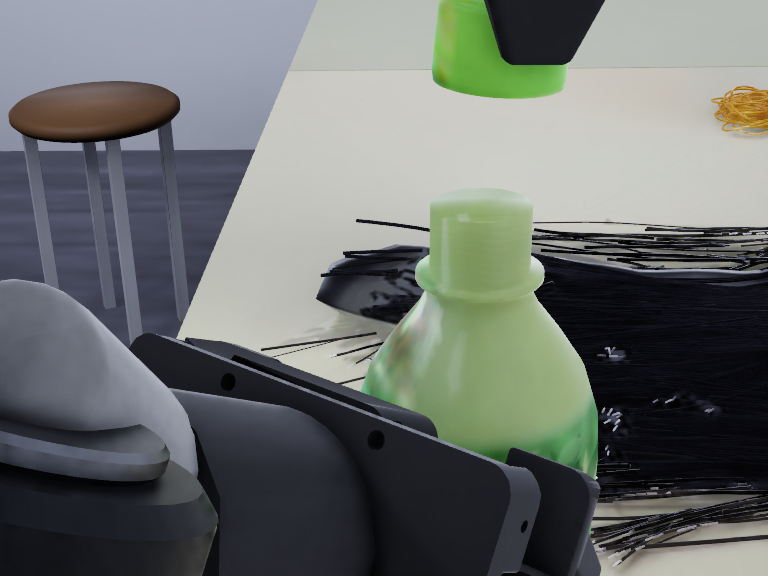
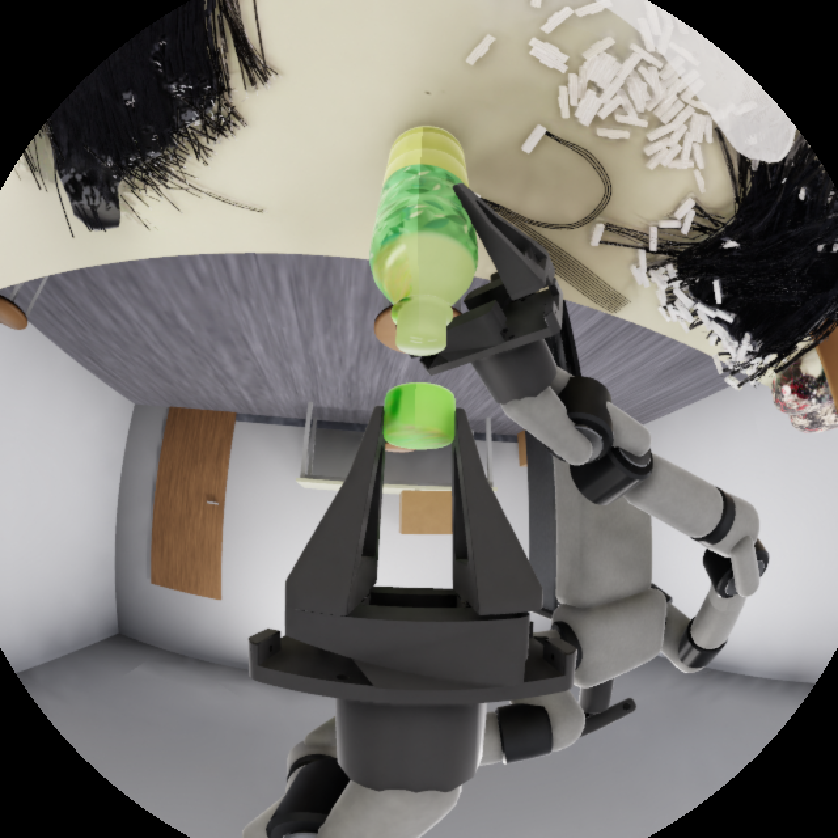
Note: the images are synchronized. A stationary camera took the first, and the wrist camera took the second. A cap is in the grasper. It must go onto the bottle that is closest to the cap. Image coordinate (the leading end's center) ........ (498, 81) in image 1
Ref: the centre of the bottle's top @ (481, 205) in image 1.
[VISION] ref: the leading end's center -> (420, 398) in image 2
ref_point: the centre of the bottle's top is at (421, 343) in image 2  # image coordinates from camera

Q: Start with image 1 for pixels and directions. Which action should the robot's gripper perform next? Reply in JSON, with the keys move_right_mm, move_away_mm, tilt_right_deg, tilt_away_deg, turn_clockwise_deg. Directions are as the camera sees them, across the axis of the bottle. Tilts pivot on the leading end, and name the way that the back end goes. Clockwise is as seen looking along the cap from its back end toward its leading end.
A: {"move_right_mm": -3.2, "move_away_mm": -0.9, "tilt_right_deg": -3, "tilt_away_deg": -2, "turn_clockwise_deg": 0}

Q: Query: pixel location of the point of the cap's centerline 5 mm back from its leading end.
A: (500, 59)

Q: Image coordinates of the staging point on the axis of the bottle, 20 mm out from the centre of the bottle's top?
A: (483, 122)

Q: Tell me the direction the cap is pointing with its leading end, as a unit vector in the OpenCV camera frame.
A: [-0.04, 0.91, 0.41]

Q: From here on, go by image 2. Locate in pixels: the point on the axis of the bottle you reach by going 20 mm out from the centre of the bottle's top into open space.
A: (420, 382)

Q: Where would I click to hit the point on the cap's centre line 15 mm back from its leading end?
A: (419, 431)

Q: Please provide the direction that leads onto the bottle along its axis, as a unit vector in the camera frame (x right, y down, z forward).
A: [0.02, -0.95, 0.31]

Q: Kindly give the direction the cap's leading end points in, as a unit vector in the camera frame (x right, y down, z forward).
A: [0.03, -0.93, 0.37]

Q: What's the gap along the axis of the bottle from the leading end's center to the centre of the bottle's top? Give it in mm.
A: 29.3 mm

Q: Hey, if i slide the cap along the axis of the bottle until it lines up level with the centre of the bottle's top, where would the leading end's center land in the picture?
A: (421, 340)

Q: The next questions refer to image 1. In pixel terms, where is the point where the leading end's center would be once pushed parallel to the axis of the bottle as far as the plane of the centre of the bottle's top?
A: (495, 203)
